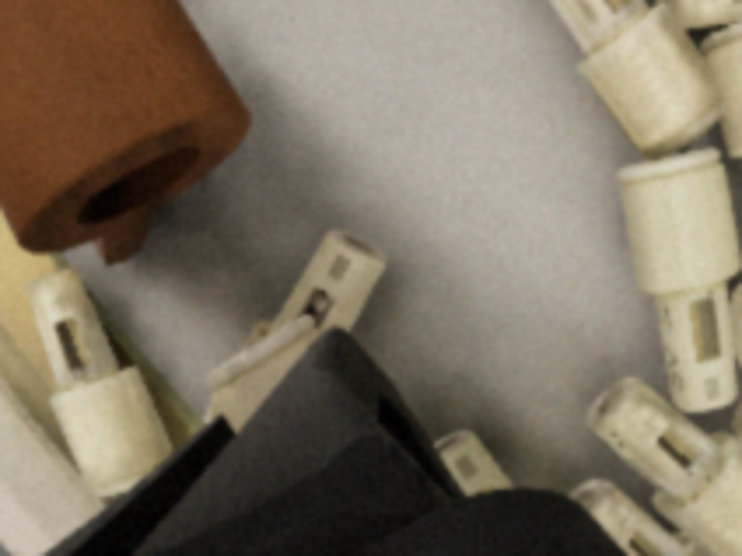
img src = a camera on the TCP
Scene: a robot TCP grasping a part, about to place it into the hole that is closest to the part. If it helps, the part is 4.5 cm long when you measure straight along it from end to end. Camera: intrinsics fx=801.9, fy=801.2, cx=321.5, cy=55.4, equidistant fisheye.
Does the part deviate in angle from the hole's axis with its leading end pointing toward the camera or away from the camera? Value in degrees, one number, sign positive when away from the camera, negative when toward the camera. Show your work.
If it were straight, the part would be seen about 90° from end-on
It's seen about 89° from end-on
Its tail end leans 90 - 89 = 1° toward the camera, so its leading end points away from the camera
=> 1

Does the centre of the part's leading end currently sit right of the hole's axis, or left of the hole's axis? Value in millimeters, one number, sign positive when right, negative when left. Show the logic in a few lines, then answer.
Leading end at (254, 344), hole at (139, 187)
Gap along the axis ≈ 29.2 mm
Pushed straight in, it lands at (155, 184)
Its miss has a component of 15.3 px right
Scale that way ≈ 6.43 px/mm
Offset = 15.3 / 6.43 = 2.4 mm
=> 2.4

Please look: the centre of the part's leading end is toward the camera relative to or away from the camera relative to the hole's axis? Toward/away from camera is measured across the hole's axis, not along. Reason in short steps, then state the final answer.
Leading end at (254, 344), hole at (139, 187)
Gap along the axis ≈ 29.2 mm
Pushed straight in, it lands at (155, 184)
Its miss has a component of 5.4 px away from the camera
Scale that way ≈ 1.57 px/mm
Offset = 5.4 / 1.57 = 3.4 mm
=> away
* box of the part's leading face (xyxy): [201, 311, 307, 376]
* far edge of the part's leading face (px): (254, 345)
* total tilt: 0 degrees
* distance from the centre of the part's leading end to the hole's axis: 4.2 mm
